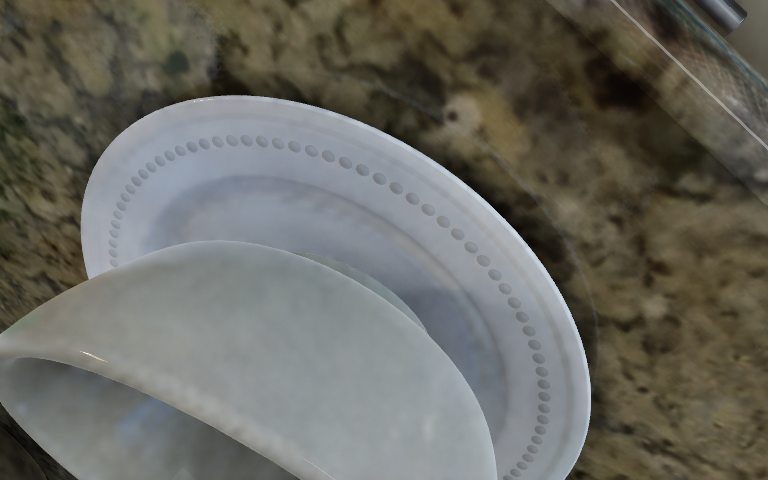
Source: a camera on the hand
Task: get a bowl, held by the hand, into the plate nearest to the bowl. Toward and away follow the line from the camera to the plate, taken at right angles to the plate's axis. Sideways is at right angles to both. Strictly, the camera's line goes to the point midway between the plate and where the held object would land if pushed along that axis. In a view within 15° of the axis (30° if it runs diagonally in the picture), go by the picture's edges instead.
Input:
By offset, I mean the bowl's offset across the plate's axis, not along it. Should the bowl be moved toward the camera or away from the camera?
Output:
away from the camera
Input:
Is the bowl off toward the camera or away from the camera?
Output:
toward the camera
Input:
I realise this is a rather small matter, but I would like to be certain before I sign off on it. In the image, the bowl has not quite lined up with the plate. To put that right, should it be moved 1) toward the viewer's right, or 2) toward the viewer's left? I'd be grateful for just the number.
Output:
2
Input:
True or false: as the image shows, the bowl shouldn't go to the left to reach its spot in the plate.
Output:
False
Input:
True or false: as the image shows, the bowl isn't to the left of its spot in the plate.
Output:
True
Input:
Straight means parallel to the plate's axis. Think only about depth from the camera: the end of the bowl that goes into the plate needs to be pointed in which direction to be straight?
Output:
Away from the camera
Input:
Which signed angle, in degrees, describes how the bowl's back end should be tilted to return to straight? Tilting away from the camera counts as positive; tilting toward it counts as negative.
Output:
-10°
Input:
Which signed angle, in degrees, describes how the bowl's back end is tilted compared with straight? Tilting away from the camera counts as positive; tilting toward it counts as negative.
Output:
+10°
